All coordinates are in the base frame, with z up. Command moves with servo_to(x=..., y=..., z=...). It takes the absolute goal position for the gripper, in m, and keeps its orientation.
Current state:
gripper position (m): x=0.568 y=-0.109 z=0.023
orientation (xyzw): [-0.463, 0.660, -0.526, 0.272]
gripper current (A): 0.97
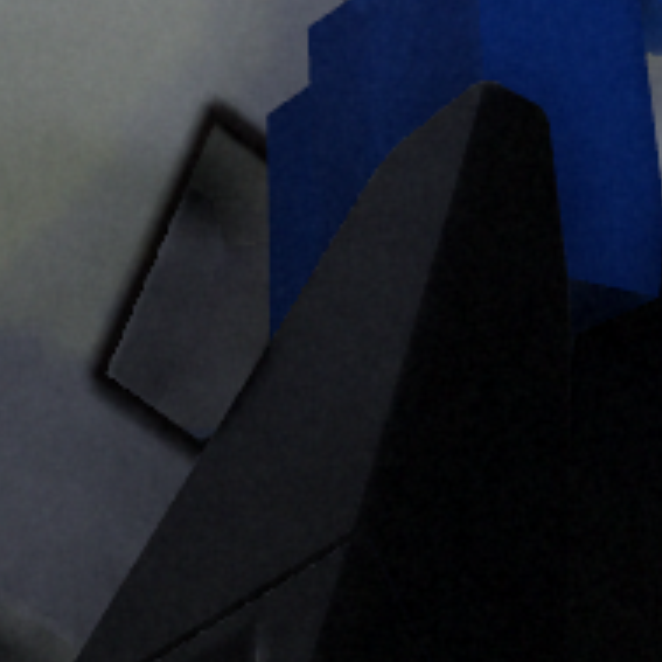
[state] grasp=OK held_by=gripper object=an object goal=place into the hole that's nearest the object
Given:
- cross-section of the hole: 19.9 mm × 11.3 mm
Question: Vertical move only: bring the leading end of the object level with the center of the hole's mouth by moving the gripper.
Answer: servo_to(x=0.568, y=-0.109, z=0.009)
